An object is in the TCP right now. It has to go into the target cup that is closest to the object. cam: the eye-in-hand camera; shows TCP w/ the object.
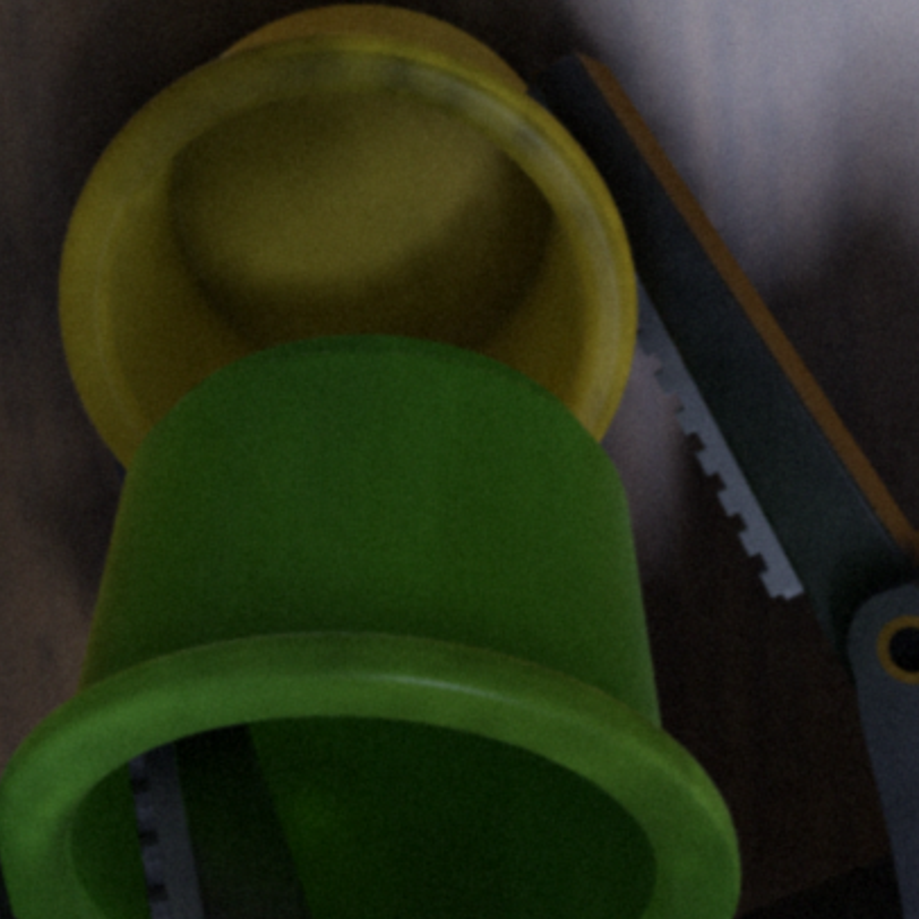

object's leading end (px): [374, 487]
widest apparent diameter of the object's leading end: 456 px
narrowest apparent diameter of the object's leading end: 290 px
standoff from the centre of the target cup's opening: 0.032 m
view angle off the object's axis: 51.3 degrees
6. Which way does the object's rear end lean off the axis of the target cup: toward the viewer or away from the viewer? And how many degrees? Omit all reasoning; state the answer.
22.3 degrees away
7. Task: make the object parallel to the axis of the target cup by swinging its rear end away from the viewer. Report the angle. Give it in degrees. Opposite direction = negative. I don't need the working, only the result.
-22.3
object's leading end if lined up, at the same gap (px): [325, 484]
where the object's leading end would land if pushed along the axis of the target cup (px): [383, 322]
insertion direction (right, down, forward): [0.08, -0.32, 0.94]
